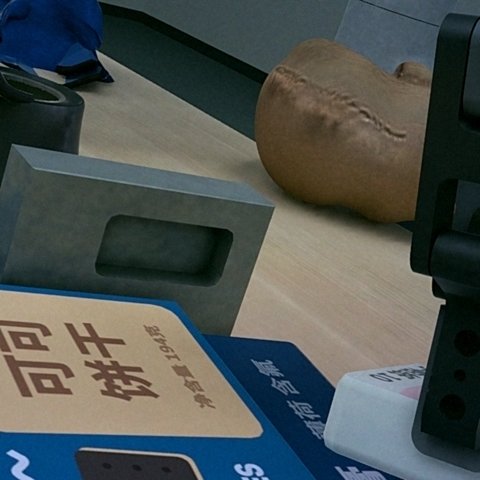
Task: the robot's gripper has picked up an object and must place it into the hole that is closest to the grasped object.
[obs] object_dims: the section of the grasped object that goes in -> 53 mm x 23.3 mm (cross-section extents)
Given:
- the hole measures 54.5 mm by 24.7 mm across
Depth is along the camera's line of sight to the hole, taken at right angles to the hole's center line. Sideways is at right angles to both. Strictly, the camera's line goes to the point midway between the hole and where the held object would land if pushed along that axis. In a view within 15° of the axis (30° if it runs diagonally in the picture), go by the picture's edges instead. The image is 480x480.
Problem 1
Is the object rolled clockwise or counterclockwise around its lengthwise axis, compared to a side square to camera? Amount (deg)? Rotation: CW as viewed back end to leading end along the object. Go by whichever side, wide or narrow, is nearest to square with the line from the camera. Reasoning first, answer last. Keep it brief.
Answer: Across its leading end, its midline runs from x=355, y=433 to x=375, y=366
Square to the camera, that would run from x=352, y=433 to x=378, y=367
So it's rolled about 14° counterclockwise
Answer: Counterclockwise, 14°
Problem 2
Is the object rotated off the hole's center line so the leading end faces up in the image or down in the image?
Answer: Down
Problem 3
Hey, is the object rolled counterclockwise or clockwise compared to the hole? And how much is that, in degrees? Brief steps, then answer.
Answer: Across its leading end, its midline runs from x=355, y=433 to x=375, y=366
Matched to the hole, that would run from x=357, y=433 to x=374, y=367
So it's rolled about 5° clockwise
Answer: Clockwise, 5°
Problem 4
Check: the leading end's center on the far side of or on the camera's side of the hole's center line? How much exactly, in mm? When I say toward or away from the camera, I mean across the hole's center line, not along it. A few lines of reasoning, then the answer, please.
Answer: Leading end at x=365, y=400, hole at x=166, y=252
Gap along the axis ≈ 110.9 mm
Pushed straight in, it lands at x=200, y=244
Its miss has a component of 18.6 px away from the camera
Scale that way ≈ 2.15 px/mm
Offset = 18.6 / 2.15 = 8.7 mm
Answer: Far side, 8.7 mm
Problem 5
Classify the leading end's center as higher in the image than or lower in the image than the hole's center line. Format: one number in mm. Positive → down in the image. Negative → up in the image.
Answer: -10.9
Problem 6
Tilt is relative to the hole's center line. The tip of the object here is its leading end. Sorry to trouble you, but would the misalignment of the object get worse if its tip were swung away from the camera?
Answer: No
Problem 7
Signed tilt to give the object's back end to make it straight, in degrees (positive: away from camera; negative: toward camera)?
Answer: -17°
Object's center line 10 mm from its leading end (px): x=396, y=412
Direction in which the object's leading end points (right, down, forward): [-0.80, -0.28, 0.52]
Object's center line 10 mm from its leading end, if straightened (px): x=385, y=418
